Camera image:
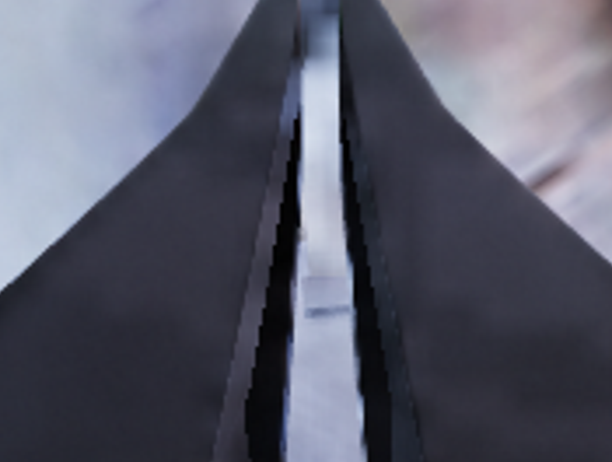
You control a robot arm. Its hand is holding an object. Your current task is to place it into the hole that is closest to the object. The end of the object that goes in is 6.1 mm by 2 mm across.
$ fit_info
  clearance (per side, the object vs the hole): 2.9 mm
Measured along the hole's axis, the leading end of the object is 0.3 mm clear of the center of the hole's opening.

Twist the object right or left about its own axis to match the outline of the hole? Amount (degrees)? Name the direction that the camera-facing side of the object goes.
Right, 5°

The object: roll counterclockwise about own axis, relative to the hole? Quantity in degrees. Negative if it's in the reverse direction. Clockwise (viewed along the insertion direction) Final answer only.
-5

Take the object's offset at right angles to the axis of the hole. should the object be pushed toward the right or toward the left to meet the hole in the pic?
toward the right

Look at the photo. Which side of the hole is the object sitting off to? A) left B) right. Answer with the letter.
A

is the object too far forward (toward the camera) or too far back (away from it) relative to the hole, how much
too far back, 4.3 mm

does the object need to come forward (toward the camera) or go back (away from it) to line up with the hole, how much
forward, 4.3 mm

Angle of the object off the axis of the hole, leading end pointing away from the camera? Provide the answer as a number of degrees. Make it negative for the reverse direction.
-3

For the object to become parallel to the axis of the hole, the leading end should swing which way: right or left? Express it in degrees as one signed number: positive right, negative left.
0
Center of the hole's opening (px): (341, 294)
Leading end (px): (328, 270)
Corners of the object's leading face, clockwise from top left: (309, 265), (347, 265), (347, 275), (309, 276)
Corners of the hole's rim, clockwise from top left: (300, 277), (376, 270), (382, 311), (304, 318)
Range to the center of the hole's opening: 15.5 cm
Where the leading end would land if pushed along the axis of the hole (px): (328, 271)
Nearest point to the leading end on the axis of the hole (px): (341, 293)
